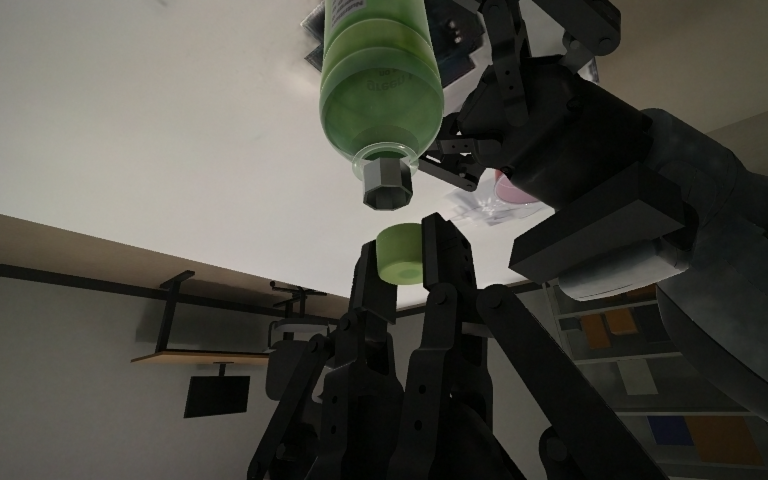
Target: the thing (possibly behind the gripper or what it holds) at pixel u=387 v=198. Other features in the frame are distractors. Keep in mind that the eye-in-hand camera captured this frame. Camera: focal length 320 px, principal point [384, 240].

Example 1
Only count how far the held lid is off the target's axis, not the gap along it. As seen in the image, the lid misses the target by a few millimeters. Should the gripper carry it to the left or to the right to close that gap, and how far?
To the left, 7 mm
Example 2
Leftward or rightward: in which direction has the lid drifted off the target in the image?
Rightward
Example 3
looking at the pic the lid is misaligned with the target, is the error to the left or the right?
to the right
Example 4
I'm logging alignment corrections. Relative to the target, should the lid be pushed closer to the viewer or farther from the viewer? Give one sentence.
It should be pushed closer to the viewer.
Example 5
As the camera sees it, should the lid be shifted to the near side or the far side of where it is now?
the near side
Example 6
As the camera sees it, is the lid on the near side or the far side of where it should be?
the far side
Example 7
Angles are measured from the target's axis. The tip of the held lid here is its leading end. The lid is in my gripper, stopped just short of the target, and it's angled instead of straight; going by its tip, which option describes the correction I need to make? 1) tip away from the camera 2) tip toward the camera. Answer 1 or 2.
2
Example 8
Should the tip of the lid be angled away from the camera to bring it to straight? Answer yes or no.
no
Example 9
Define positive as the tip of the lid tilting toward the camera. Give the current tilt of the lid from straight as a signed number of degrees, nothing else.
-5
